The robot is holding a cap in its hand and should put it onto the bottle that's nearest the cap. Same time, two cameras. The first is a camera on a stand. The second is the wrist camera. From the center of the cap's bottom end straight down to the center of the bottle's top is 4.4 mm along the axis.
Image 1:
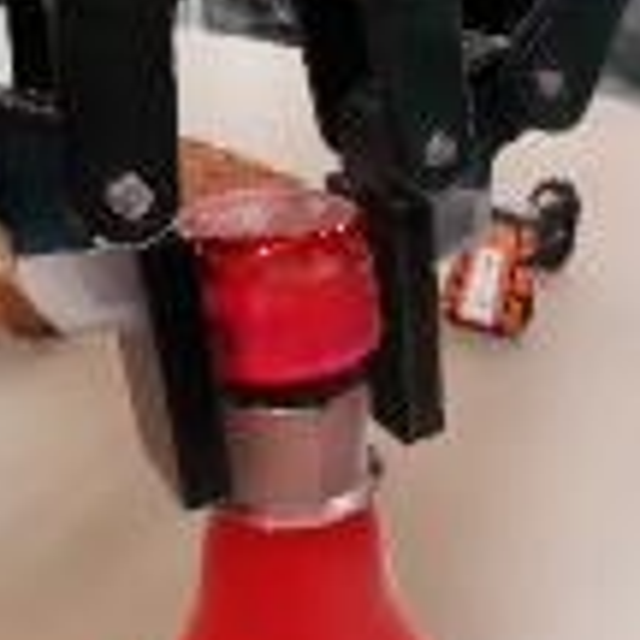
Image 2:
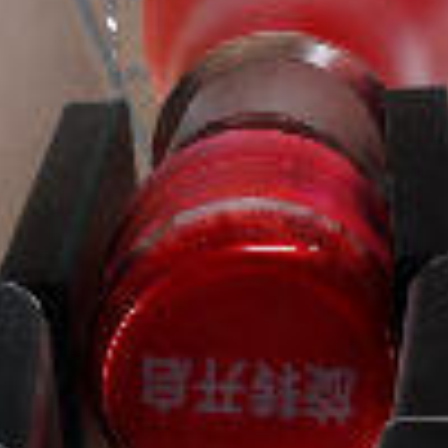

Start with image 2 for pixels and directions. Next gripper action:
Tilt the cap's back end 5 degrees left and 4 degrees to the near side, pivoting on its leading end. Move the cap 1.7 mm to the near side. Then guide it straight on.
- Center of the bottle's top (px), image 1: [288, 370]
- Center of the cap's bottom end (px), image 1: [284, 339]
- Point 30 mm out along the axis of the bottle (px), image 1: [281, 170]
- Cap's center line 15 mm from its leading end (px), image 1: [269, 240]
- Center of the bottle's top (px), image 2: [263, 229]
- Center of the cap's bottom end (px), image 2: [257, 266]
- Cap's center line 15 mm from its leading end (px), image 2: [251, 358]
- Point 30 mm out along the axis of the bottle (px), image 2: [223, 390]
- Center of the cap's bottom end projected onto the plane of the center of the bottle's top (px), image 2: [261, 246]
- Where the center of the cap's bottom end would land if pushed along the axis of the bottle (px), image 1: [285, 365]
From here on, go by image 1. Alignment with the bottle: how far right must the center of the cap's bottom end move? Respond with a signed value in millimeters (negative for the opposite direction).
0.4
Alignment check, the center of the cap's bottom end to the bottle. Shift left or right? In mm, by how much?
Right, 0.4 mm
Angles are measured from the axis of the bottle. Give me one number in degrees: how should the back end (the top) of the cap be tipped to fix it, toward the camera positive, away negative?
+3°
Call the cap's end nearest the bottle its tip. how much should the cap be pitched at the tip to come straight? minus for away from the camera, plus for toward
-3°
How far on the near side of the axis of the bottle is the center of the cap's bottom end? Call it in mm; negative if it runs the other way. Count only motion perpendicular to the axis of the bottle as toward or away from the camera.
-1.7
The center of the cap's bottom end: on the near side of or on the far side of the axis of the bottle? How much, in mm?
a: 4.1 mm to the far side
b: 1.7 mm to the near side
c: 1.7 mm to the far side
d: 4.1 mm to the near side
c
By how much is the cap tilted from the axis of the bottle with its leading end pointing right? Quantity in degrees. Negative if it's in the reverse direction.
5
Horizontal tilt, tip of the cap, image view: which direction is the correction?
Left
